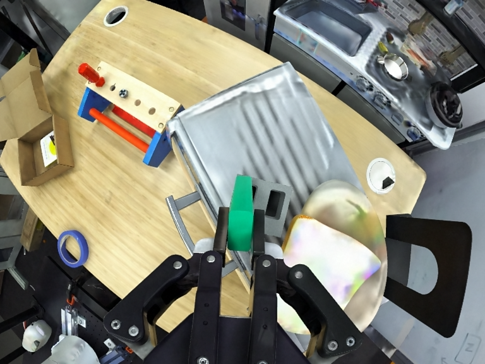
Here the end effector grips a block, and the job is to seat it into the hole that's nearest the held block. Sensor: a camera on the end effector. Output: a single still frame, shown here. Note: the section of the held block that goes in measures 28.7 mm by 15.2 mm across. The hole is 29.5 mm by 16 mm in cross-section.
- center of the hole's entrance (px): [247, 198]
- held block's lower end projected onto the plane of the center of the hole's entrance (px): [242, 190]
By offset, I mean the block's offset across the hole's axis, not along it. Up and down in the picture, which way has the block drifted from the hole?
Up
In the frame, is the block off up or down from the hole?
up
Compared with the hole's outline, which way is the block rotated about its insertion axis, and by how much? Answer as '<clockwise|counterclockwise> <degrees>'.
counterclockwise 9
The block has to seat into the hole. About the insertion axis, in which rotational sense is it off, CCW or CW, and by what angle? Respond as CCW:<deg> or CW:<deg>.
CCW:9
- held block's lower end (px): [242, 190]
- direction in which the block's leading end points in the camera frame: [0.02, -0.26, 0.97]
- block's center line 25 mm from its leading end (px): [242, 198]
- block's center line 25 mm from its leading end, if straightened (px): [242, 189]
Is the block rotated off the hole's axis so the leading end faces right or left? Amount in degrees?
right, 1°
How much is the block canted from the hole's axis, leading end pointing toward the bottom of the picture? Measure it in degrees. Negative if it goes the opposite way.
-18
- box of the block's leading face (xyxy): [234, 175, 251, 204]
